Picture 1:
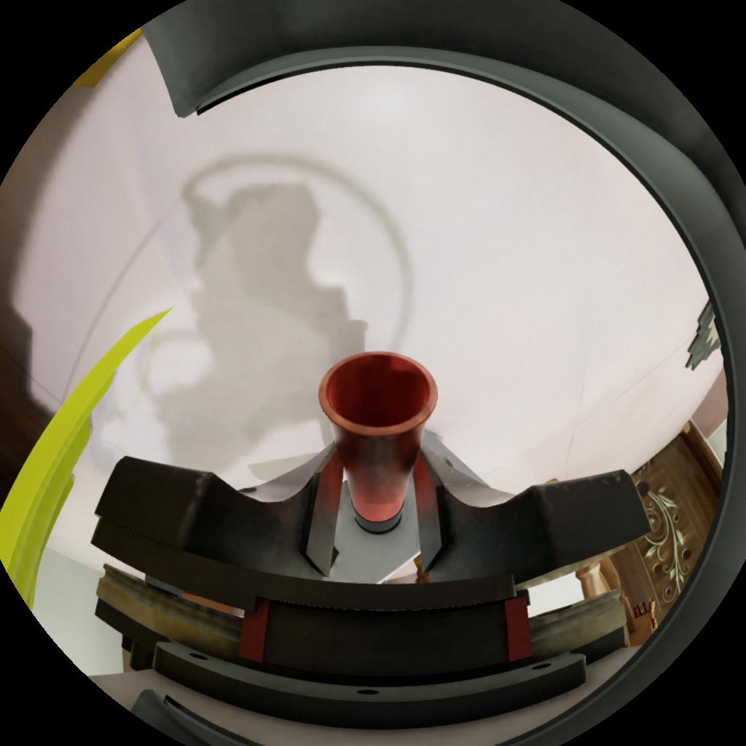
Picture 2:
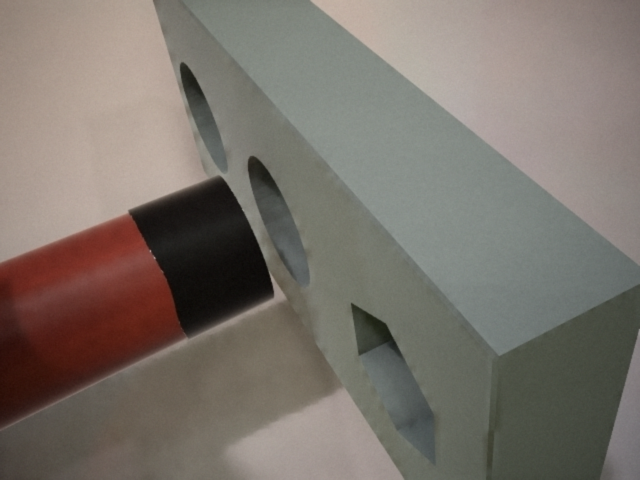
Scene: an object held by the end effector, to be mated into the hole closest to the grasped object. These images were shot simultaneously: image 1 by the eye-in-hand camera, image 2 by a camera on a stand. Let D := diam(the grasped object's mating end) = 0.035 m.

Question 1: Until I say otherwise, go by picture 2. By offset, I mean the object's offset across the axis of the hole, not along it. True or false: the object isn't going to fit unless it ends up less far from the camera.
False
